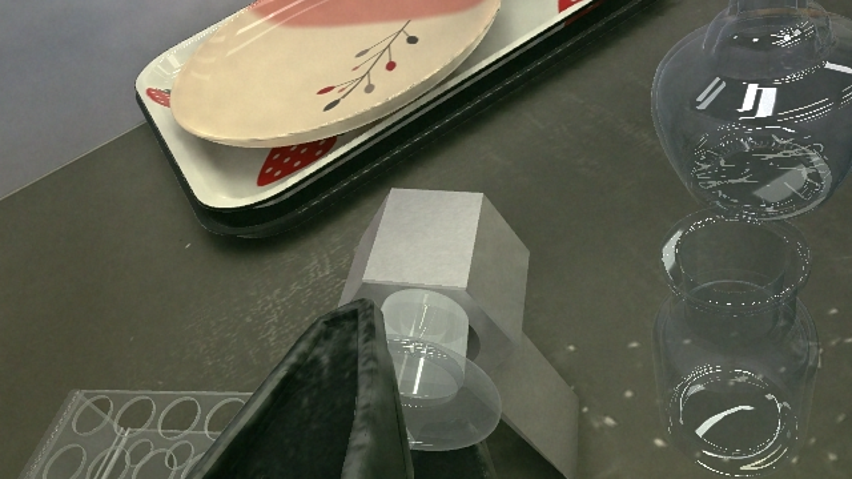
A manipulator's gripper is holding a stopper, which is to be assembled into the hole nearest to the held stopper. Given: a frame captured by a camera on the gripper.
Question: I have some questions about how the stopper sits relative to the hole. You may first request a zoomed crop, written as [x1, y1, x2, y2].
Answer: [320, 150, 630, 460]
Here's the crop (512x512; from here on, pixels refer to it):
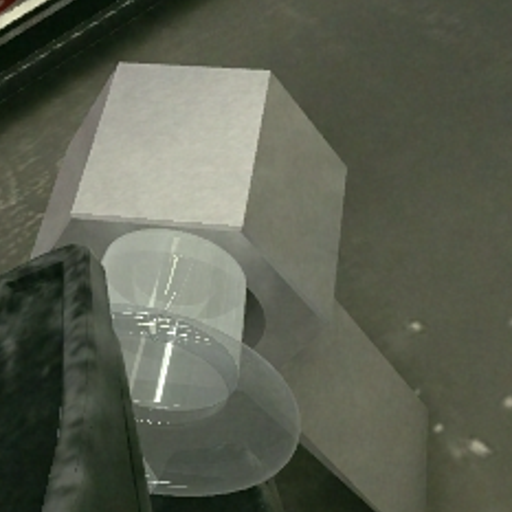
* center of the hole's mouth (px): [169, 311]
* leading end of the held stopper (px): [174, 276]
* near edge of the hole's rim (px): [182, 255]
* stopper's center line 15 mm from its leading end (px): [151, 370]
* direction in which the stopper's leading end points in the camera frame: [0.19, -0.71, 0.68]
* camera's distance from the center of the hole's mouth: 15.9 cm
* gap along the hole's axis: 1.0 mm
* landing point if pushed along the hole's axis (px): [175, 270]

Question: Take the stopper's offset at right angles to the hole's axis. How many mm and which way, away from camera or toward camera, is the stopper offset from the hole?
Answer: 10.1 mm toward the camera.

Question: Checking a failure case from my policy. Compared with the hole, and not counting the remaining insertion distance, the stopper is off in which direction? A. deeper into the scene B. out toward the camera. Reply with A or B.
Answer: B

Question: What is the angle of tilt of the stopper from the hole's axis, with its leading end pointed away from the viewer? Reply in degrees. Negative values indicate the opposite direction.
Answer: +1
